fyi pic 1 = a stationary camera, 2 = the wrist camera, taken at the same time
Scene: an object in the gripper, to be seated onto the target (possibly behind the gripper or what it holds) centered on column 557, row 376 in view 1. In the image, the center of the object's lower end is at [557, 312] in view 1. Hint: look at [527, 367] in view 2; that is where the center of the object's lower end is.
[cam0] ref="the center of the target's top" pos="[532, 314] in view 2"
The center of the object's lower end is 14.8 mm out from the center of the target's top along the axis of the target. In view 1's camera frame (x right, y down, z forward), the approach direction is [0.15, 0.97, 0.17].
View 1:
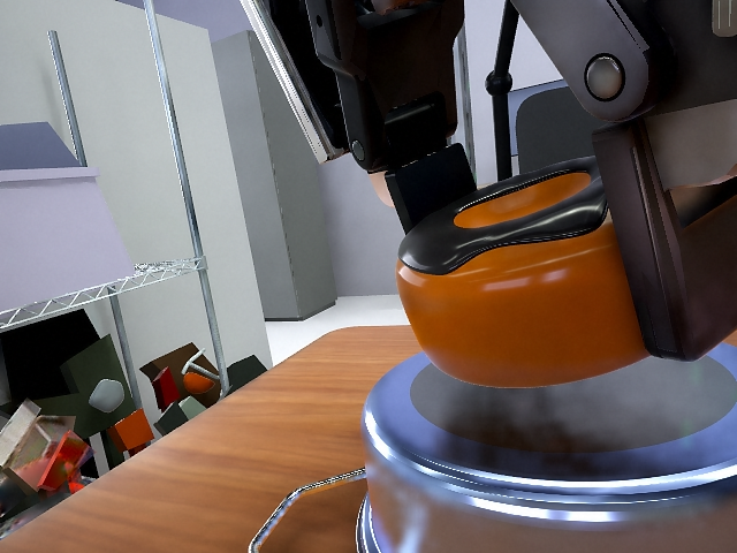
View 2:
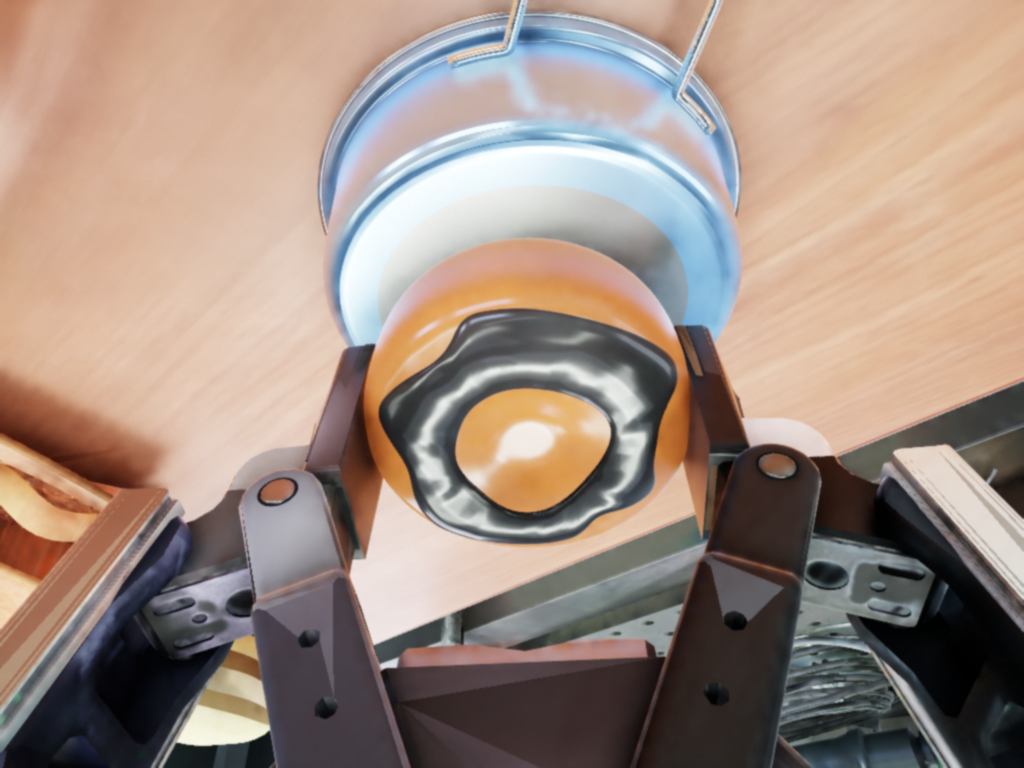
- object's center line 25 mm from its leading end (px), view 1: [523, 204]
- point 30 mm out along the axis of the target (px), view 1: [545, 242]
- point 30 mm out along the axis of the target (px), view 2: [536, 427]
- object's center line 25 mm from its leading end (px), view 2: [528, 449]
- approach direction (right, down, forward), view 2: [-0.01, -0.77, 0.63]
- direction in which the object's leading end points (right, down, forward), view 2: [0.01, -0.59, 0.81]
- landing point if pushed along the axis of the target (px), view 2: [525, 315]
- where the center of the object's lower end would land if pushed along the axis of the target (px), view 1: [563, 377]
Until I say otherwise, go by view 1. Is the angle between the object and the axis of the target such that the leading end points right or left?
right
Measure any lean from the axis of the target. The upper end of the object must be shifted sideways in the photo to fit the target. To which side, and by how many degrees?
Right, 11°
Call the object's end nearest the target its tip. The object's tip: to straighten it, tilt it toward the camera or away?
Toward, by 10°.
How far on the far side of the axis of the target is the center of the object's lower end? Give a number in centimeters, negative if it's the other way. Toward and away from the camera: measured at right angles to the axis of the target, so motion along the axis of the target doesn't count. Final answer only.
-0.09
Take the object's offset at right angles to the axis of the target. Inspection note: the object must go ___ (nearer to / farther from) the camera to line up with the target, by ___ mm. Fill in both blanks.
Farther from, 0.9 mm
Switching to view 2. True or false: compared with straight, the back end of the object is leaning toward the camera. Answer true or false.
true
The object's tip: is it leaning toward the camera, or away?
away
